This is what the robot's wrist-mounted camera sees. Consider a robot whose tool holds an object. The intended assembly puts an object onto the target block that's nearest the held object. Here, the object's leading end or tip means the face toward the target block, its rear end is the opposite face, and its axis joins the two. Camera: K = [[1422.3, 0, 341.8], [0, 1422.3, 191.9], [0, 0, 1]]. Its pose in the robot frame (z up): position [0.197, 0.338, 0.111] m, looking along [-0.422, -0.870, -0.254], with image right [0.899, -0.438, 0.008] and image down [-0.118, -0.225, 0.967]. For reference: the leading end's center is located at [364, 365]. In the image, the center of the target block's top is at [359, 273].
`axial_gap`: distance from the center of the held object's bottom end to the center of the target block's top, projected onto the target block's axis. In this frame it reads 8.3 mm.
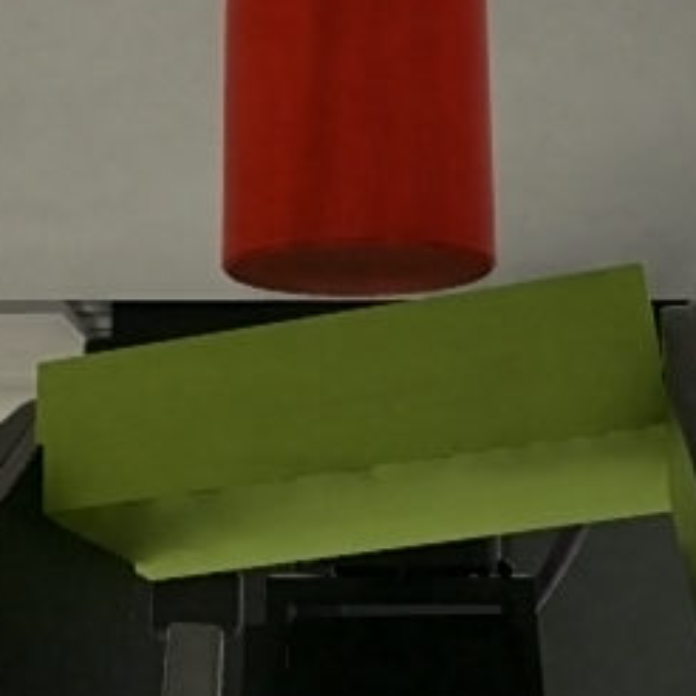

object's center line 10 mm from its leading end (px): [373, 477]
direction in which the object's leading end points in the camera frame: [-0.07, -0.88, 0.47]
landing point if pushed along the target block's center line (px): [363, 272]
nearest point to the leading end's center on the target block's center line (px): [360, 366]
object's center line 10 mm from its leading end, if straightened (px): [365, 482]
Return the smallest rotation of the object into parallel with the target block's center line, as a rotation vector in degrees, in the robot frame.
[10, -9, 0]
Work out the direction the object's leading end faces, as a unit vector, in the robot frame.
[-0.15, -0.18, -0.97]
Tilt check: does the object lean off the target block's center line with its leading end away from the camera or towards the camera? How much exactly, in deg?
away, 13 deg
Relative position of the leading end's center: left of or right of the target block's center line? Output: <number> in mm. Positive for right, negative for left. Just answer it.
0.4
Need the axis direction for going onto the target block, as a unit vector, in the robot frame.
[0.00, 0.00, -1.00]
